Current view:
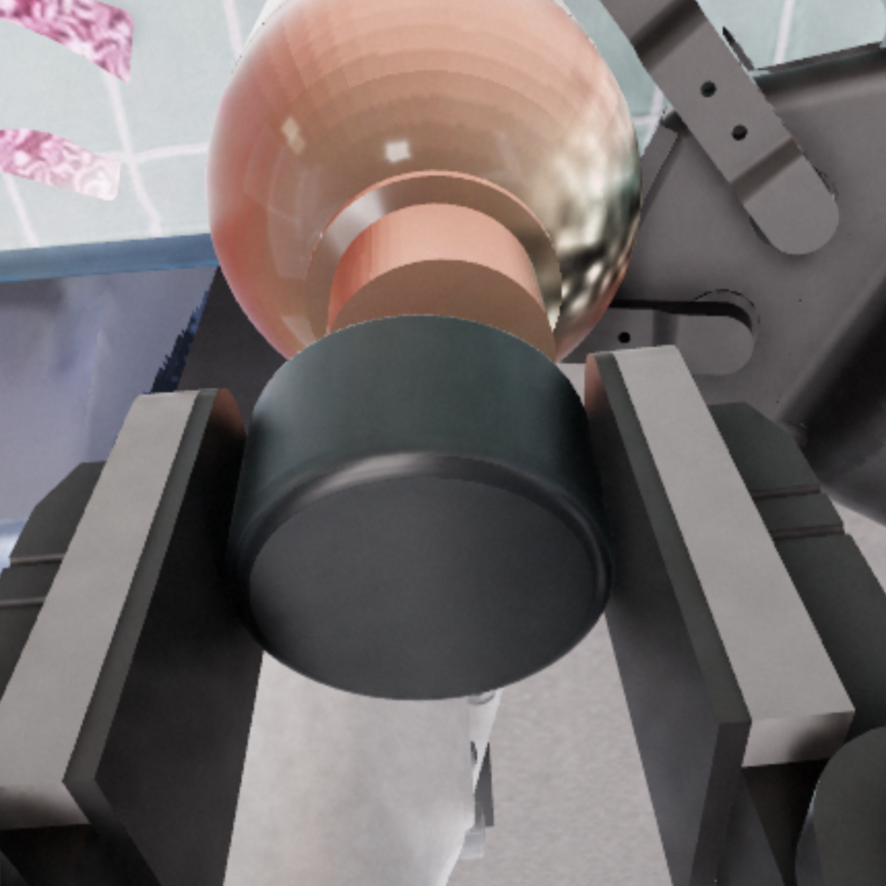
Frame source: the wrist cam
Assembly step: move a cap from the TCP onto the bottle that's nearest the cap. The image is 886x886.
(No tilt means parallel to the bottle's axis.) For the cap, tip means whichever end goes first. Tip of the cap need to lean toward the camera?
No
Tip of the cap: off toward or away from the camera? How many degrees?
Toward, 3°
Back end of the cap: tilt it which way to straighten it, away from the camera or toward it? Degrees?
Toward the camera, 3°
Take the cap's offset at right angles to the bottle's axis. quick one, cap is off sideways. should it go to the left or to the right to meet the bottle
to the right
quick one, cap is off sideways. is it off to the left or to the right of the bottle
to the left
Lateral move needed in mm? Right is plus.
2.7 mm
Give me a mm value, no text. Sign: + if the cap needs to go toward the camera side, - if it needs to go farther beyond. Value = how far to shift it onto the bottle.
-2.1
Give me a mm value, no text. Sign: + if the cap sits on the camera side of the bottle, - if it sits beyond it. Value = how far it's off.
2.1
